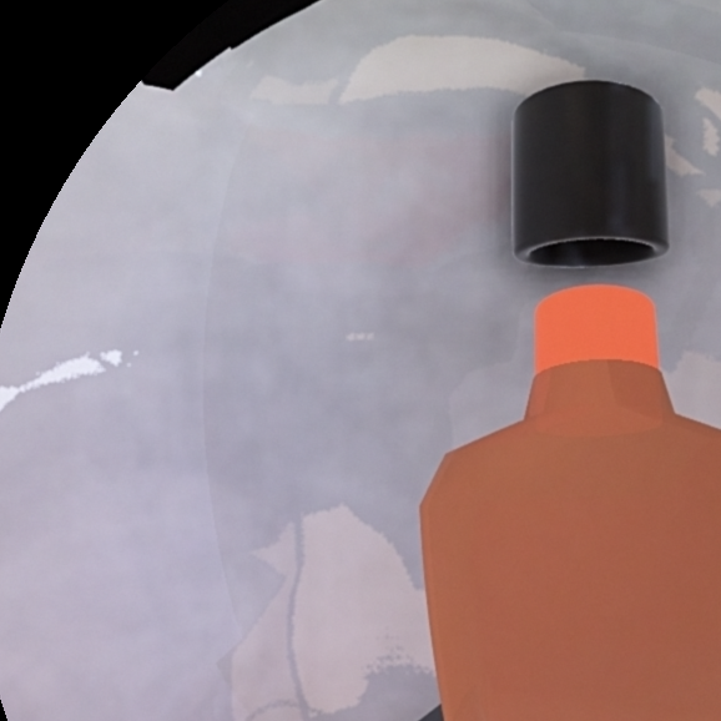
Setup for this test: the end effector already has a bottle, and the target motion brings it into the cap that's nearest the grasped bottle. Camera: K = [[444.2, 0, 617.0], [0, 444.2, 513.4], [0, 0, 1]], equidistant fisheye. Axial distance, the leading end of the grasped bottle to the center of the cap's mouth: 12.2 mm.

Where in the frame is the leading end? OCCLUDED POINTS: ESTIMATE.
(595, 311)
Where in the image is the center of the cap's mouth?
(591, 254)
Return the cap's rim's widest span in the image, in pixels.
125 px
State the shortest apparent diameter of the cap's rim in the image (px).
26 px
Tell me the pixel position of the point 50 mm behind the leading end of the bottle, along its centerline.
(606, 574)
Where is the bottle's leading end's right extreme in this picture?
(654, 310)
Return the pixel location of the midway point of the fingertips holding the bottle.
(615, 705)
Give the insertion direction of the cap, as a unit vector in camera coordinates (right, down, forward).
[-0.03, -0.93, -0.36]
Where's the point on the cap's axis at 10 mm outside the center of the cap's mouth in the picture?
(593, 302)
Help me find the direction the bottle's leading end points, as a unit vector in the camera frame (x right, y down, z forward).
[-0.05, -1.00, -0.02]
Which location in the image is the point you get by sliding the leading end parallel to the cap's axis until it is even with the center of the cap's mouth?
(592, 252)
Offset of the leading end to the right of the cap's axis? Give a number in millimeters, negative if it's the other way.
+0.3
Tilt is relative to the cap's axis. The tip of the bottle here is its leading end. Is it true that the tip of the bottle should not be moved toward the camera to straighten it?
No
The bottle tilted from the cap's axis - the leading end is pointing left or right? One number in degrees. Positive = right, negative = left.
0.0
